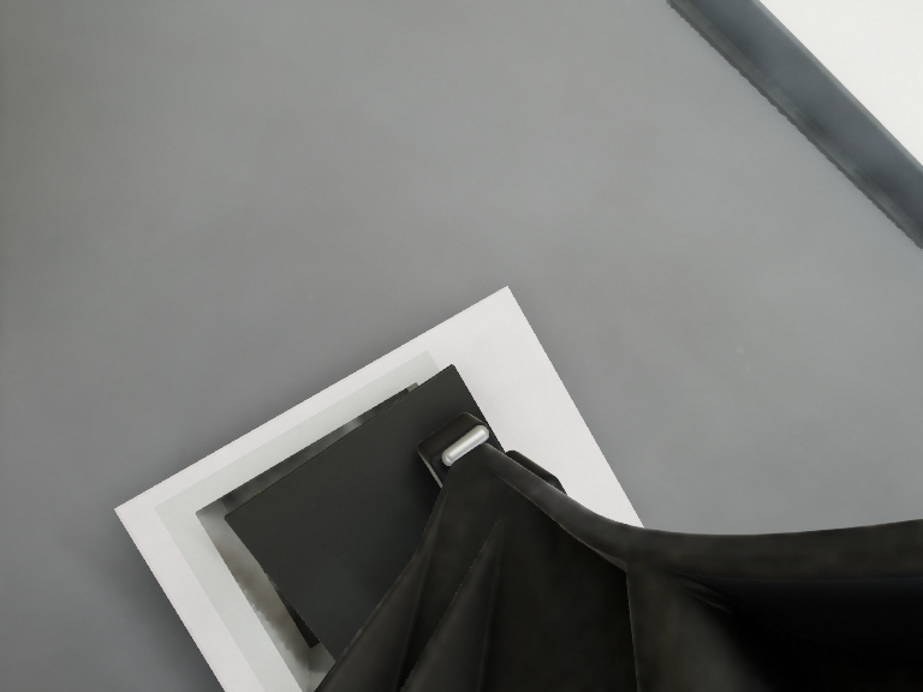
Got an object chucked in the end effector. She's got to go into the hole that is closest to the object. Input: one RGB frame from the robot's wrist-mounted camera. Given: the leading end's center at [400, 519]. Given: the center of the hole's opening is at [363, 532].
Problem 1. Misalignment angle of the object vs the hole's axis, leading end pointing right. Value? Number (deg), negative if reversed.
-7
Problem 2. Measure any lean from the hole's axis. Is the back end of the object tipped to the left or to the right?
right
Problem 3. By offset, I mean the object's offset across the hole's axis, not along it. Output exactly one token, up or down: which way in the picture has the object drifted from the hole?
up
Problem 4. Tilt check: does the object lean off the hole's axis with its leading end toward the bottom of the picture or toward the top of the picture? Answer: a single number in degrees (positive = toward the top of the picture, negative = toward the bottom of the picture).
+10
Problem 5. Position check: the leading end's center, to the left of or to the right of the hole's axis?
Right
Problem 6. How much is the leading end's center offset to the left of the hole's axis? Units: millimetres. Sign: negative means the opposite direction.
-10
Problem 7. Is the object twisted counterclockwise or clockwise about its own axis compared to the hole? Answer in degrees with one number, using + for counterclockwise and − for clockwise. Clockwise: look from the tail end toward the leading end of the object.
+3
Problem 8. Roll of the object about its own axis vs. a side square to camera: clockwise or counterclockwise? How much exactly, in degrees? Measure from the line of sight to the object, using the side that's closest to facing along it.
Counterclockwise, 4°
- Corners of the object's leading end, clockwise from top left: [223, 515], [451, 363], [546, 523], [349, 677]
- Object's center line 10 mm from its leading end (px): [409, 534]
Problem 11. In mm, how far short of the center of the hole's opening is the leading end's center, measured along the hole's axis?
Can't tell exactly from nearly end-on: roughly 0 to 19 mm. A side view would help.
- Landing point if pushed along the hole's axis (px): [395, 510]
